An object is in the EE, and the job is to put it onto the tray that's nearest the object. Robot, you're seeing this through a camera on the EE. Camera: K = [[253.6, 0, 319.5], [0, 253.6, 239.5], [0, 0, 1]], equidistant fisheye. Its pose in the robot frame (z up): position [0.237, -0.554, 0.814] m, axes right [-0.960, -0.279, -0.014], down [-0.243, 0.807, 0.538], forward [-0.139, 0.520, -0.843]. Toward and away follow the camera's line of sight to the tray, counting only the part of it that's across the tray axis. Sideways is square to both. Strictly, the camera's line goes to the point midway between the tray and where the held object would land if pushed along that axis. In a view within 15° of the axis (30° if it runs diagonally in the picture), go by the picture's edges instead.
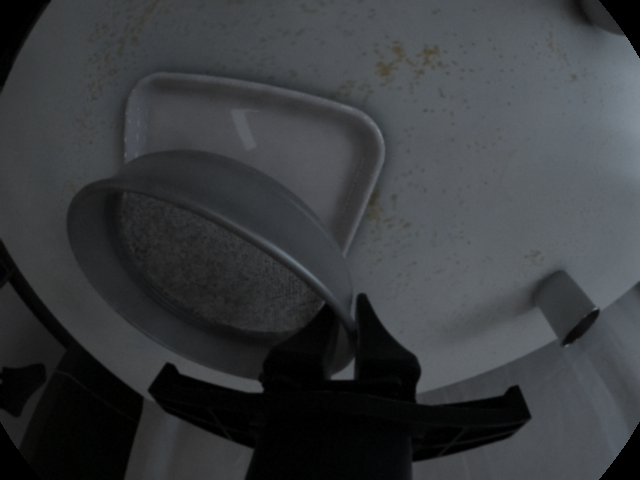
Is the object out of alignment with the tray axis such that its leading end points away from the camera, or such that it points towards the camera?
Towards

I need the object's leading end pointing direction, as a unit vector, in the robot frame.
[-0.07, -0.20, -0.98]

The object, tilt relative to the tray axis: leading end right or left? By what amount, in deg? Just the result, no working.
0°

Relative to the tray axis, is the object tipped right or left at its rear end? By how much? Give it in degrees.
0°

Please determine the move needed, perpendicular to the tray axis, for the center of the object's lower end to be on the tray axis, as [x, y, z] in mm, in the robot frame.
[4.0, 0.2, 0.0]

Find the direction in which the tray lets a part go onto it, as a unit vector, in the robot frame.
[0.00, 0.00, -1.00]
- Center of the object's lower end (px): (217, 270)
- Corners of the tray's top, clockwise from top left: (128, 71), (399, 123), (300, 355), (148, 313)
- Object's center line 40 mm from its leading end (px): (195, 315)
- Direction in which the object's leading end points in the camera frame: [0.14, -0.67, 0.73]
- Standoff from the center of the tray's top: 25 mm
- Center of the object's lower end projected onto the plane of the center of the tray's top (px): (227, 251)
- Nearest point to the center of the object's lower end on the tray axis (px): (212, 269)
